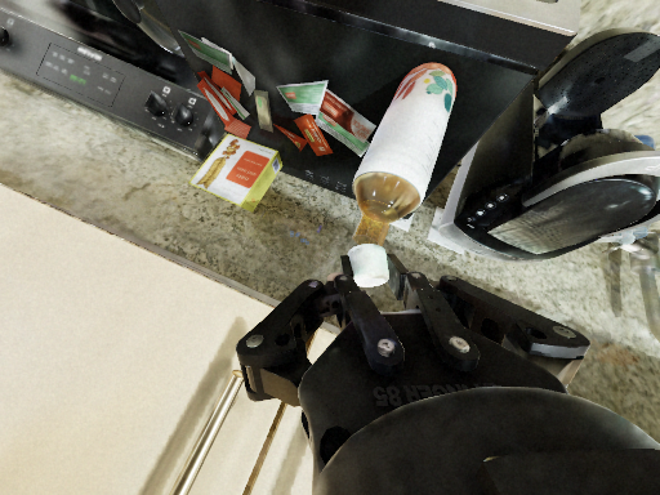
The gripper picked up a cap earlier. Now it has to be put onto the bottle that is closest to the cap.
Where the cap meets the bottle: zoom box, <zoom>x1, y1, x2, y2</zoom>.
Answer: <zoom>300, 190, 430, 320</zoom>
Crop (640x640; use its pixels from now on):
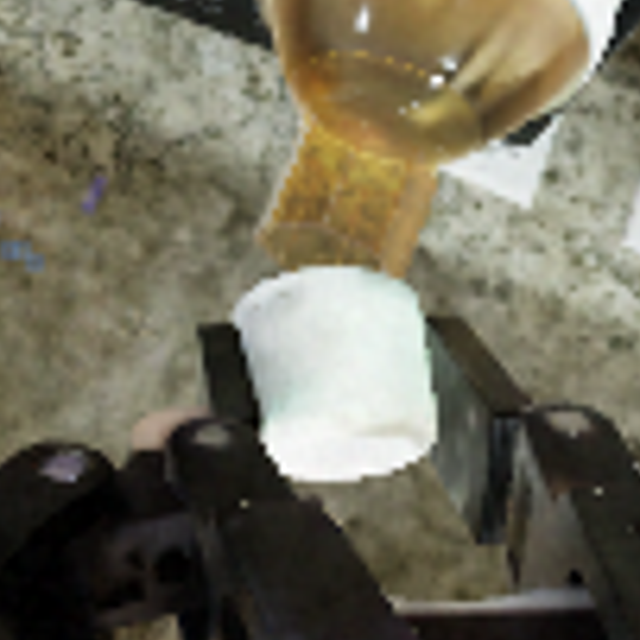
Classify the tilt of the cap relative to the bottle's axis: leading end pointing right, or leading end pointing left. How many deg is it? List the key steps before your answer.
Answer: Leading end at (323, 314)
20 mm back along its center line: (332, 421)
If it were straight, that would be at (283, 419)
The difference has a component of 46.1 px right
At about 6.2 px/mm, that's 46.1 / 6.2 = 7.4 mm
Its rear end leans asin(7.4 / 20) = 22° that way, so its leading end points left
=> left, 22°
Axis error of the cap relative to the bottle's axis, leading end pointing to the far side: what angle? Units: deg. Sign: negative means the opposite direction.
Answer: 12
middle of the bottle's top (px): (324, 261)
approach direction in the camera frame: [0.39, -0.87, 0.30]
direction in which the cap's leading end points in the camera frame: [0.02, -0.85, 0.52]
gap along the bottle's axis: 8.7 mm
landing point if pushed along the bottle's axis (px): (340, 271)
